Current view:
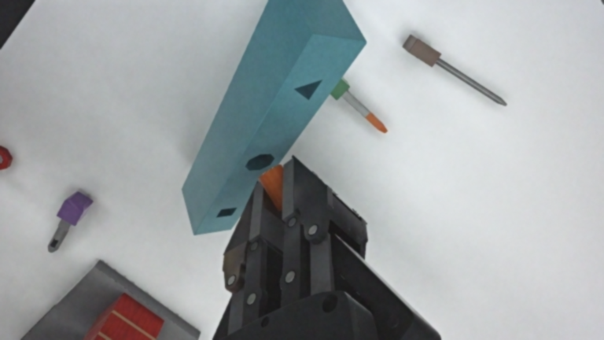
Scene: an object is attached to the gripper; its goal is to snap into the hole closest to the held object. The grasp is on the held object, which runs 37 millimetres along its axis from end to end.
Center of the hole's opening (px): (260, 162)
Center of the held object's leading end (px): (269, 171)
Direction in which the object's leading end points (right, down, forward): [-0.54, -0.84, 0.08]
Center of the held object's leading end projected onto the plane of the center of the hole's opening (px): (262, 151)
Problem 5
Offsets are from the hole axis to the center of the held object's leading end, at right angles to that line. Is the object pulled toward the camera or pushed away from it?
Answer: pulled
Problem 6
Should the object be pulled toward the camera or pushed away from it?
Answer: pushed
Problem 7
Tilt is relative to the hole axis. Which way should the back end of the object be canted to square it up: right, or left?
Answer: It should be canted left.
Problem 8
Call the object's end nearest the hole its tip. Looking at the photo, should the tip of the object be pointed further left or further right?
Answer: It should be pointed further right.
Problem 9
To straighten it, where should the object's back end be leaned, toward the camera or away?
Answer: It should be leaned toward the camera.
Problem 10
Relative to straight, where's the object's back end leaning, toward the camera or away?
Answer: It's leaning away from the camera.
